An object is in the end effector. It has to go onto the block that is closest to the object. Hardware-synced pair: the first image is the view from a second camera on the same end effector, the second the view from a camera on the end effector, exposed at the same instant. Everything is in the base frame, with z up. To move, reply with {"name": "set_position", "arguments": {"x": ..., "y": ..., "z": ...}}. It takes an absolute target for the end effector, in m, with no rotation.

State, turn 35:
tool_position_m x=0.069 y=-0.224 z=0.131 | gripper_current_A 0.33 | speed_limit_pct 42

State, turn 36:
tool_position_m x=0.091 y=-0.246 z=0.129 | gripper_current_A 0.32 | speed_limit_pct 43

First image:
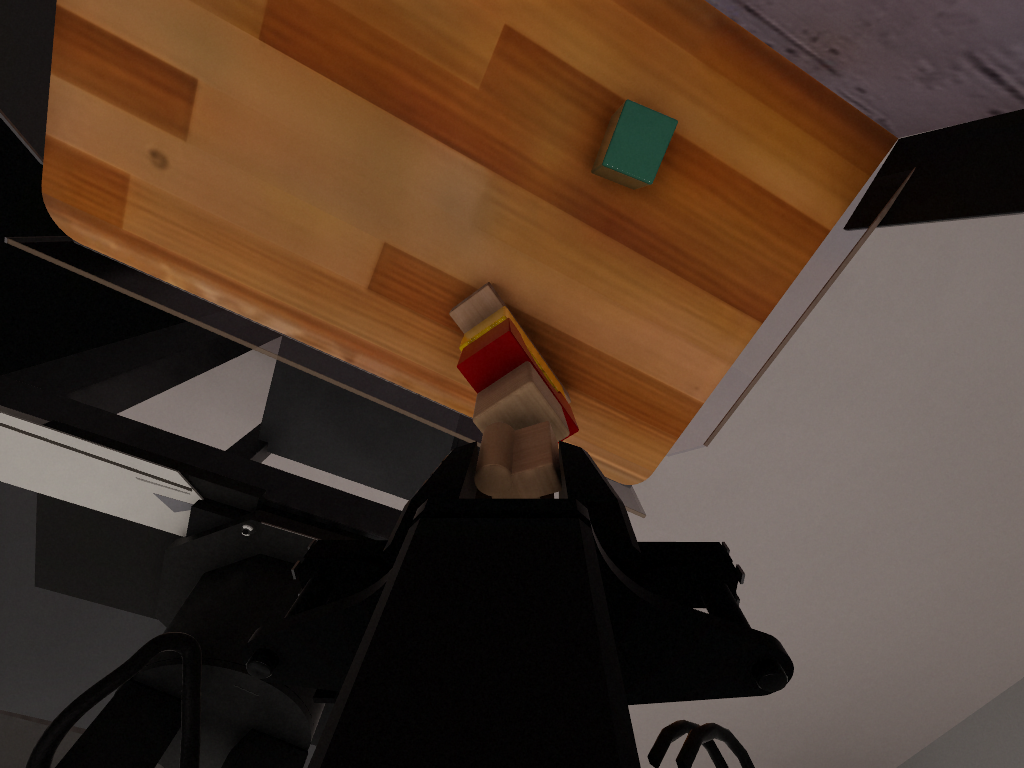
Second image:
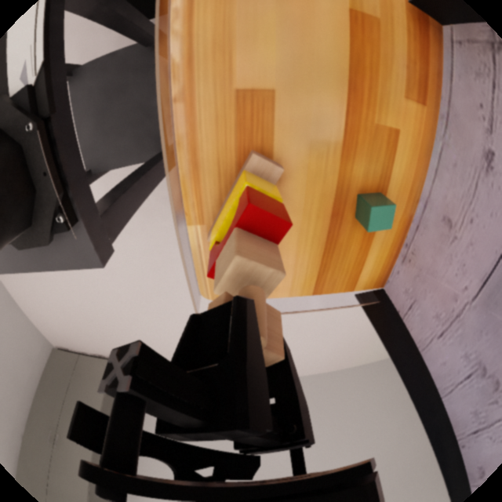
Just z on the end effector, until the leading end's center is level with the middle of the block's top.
{"name": "set_position", "arguments": {"x": 0.091, "y": -0.246, "z": 0.114}}
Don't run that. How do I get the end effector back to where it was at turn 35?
{"name": "set_position", "arguments": {"x": 0.069, "y": -0.224, "z": 0.131}}
